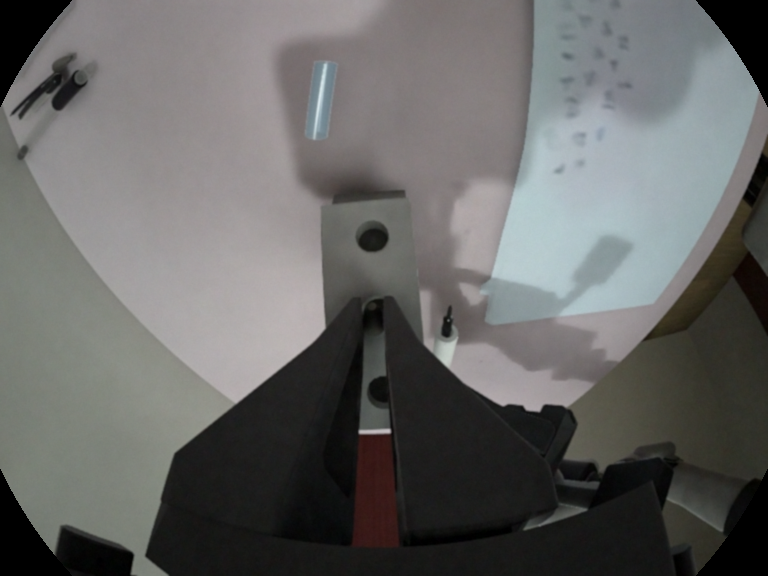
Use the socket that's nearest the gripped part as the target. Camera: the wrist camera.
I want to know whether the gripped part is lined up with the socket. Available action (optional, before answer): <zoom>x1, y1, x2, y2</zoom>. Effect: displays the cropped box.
<zoom>310, 280, 420, 390</zoom>
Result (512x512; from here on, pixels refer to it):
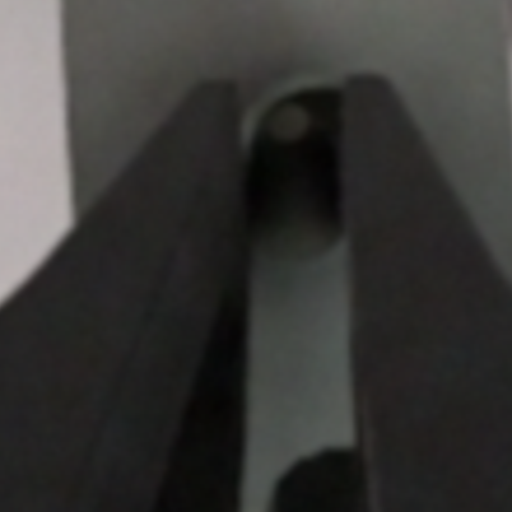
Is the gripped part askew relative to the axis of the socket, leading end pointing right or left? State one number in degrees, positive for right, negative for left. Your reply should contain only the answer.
-1
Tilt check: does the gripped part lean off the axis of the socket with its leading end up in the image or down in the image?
down
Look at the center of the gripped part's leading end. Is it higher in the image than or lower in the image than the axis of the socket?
lower
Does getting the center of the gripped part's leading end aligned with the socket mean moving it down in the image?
no
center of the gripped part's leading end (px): (297, 216)
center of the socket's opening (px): (315, 156)
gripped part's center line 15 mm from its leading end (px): (287, 128)
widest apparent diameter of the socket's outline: 165 px
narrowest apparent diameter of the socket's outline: 161 px
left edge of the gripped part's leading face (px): (245, 216)
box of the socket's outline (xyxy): [234, 75, 398, 237]
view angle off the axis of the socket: 4 degrees
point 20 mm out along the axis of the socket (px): (300, 143)
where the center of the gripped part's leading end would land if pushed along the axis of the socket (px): (298, 216)
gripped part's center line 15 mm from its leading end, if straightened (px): (282, 217)
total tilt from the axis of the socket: 23 degrees
